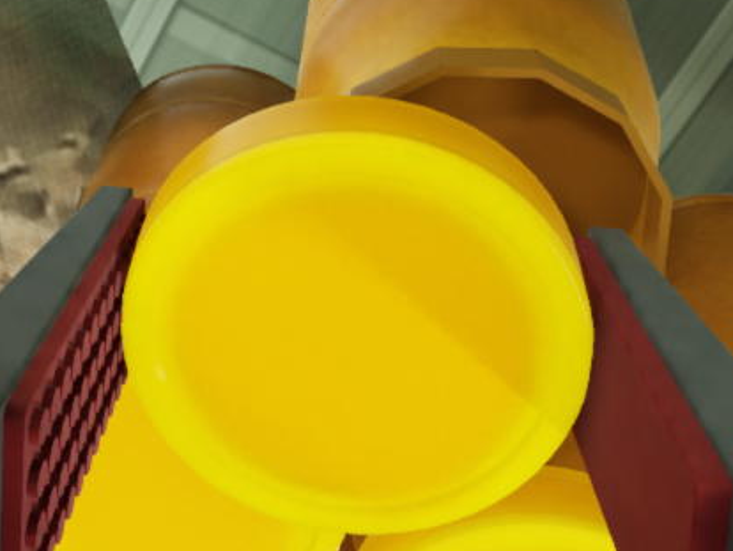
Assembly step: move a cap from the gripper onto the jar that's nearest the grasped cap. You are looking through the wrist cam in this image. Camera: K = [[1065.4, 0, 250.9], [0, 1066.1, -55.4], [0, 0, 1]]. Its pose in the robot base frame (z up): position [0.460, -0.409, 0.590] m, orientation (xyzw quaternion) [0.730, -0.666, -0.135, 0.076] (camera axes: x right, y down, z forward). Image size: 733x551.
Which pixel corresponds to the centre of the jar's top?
(482, 233)
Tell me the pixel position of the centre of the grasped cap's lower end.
(352, 298)
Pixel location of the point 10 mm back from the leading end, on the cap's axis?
(351, 348)
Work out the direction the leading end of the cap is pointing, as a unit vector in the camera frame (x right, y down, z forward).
[0.11, -0.30, 0.95]
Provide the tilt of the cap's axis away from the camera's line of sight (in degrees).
36°
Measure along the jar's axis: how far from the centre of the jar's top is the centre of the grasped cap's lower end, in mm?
12.6 mm
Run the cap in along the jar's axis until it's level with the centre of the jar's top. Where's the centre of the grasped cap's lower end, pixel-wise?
(353, 244)
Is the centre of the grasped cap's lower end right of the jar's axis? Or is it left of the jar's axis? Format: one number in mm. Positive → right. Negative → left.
-18.3
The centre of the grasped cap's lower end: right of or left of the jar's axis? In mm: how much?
Left, 18.3 mm
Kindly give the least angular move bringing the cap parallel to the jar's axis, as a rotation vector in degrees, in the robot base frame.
[1, 1, 0]
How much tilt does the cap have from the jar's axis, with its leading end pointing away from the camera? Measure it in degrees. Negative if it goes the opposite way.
-1
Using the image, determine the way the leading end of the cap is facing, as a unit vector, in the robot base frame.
[0.02, -0.01, -1.00]
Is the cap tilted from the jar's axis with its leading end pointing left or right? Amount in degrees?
Right, 1°
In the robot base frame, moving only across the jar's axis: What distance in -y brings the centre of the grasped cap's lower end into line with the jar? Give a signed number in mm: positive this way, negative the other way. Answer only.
17.8
